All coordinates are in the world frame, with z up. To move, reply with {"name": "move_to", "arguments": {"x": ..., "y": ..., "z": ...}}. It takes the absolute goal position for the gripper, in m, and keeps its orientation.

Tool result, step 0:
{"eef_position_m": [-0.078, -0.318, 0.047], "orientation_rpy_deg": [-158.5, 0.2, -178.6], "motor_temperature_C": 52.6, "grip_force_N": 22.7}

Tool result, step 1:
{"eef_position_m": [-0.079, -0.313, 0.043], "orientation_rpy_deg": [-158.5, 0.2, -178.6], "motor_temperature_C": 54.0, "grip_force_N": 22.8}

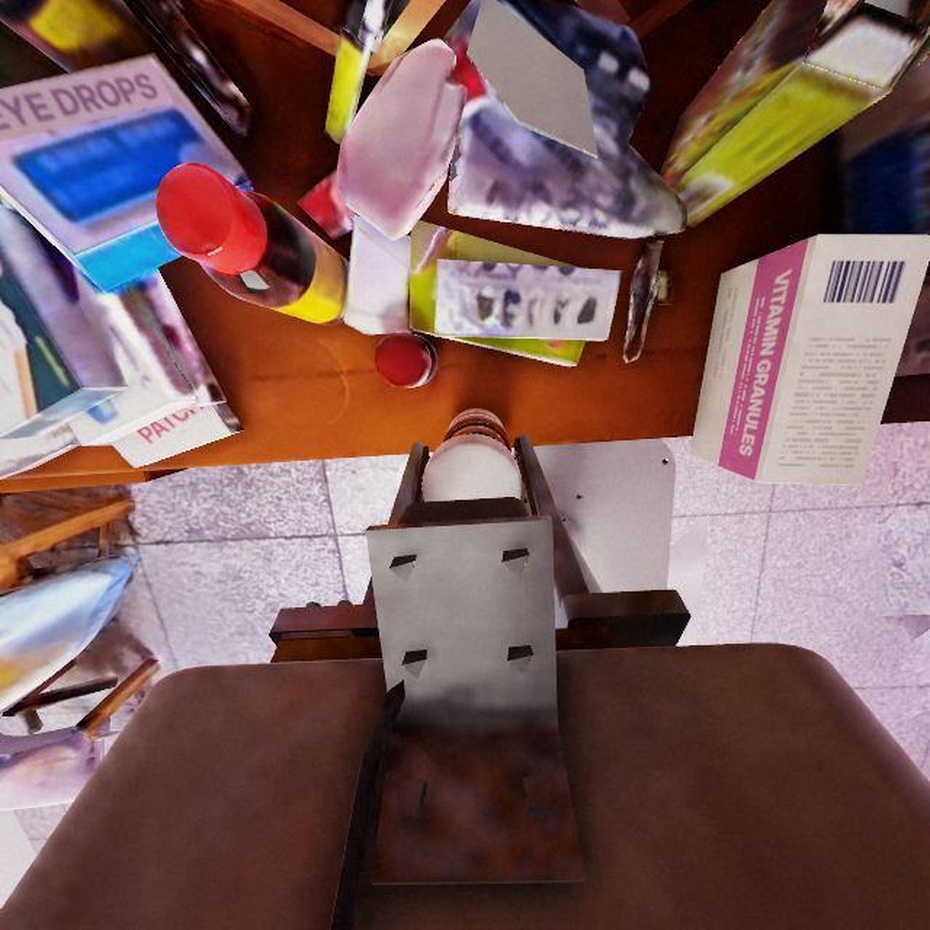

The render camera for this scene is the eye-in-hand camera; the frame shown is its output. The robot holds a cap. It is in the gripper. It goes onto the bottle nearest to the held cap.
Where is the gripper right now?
[-0.079, -0.313, 0.043]
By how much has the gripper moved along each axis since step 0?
[-0.001, 0.005, -0.004]
